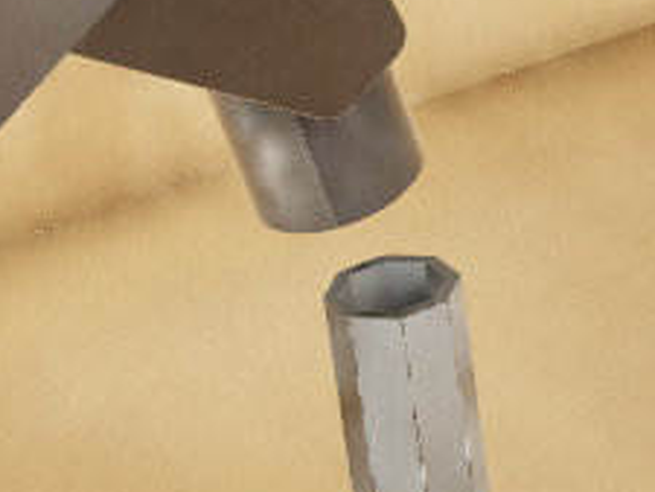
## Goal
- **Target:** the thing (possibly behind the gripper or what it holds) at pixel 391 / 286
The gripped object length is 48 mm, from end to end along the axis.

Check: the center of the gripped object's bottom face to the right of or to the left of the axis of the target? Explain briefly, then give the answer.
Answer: Lower end at (337, 178), target at (391, 286)
Gap along the axis ≈ 7.2 mm
Pushed straight on, it lands at (347, 245)
Its miss has a component of 38.0 px to the left
Scale that way ≈ 10.66 px/mm
Offset = 38.0 / 10.66 = 3.6 mm
Answer: left
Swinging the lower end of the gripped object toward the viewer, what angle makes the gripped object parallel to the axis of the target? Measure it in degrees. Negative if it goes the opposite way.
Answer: 5
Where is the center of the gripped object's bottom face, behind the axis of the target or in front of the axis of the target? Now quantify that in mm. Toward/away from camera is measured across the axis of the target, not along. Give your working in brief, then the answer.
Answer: Lower end at (337, 178), target at (391, 286)
Gap along the axis ≈ 7.2 mm
Pushed straight on, it lands at (347, 245)
Its miss has a component of 46.6 px away from the viewer
Scale that way ≈ 5.01 px/mm
Offset = 46.6 / 5.01 = 9.3 mm
Answer: 9.3 mm behind
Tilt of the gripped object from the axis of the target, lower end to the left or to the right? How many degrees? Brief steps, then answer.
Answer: Lower end at (337, 178)
10 mm back along its center line: (304, 92)
If it were straight, that would be at (323, 83)
The difference has a component of 20.4 px to the left
At about 10.78 px/mm, that's 20.4 / 10.78 = 1.9 mm
Its top leans asin(1.9 / 10) = 11° that way, so its lower end points to the right
Answer: 11 degrees right
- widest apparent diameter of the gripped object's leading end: 182 px
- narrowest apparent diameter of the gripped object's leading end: 94 px
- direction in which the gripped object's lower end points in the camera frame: [0.31, 0.78, 0.55]
